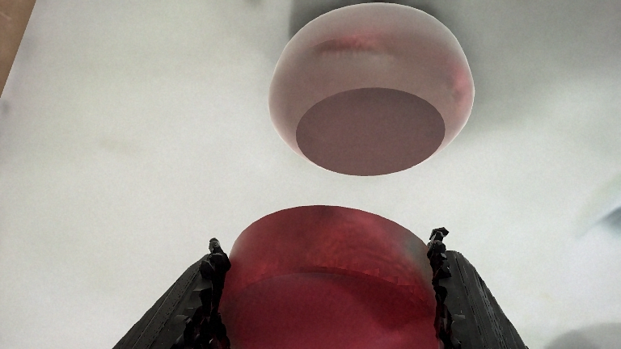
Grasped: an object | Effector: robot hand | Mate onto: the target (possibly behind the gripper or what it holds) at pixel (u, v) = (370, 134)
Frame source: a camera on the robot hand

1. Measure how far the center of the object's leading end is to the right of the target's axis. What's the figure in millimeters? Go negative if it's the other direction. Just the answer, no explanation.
-6.2

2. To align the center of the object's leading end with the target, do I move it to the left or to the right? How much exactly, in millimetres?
Right, 6.2 mm

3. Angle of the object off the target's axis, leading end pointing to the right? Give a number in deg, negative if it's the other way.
2

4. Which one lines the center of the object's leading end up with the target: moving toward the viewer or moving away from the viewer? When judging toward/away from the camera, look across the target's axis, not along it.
Toward

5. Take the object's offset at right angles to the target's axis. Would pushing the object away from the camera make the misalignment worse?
Yes

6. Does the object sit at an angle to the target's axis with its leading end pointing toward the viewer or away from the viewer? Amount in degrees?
Toward, 1°
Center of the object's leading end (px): (332, 272)
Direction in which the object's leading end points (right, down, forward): [0.09, -0.62, 0.78]
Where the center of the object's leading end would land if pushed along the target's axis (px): (337, 170)
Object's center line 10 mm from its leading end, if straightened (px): (330, 319)
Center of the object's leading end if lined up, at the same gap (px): (372, 234)
